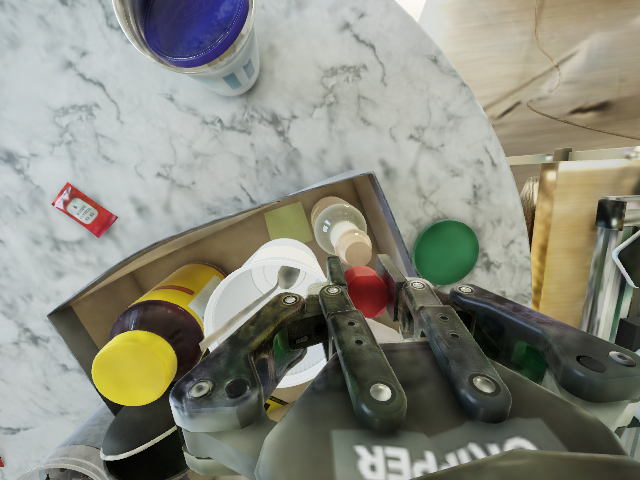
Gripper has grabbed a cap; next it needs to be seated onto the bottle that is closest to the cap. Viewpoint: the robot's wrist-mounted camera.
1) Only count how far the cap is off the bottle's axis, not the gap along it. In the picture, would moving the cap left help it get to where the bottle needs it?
No

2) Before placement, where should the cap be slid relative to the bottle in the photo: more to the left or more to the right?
It should be slid more to the right.

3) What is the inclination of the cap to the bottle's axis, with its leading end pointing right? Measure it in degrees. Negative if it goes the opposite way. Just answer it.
0

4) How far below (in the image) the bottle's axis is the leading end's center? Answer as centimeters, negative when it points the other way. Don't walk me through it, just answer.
1.00

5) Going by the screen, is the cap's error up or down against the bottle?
The error is down on the screen.
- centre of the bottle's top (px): [358, 254]
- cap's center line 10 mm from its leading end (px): [363, 293]
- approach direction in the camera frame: [-0.07, -0.22, 0.97]
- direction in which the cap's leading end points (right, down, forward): [-0.06, -0.23, 0.97]
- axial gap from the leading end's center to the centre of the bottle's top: 2.86 cm
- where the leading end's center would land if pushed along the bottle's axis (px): [350, 269]
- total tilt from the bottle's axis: 1°
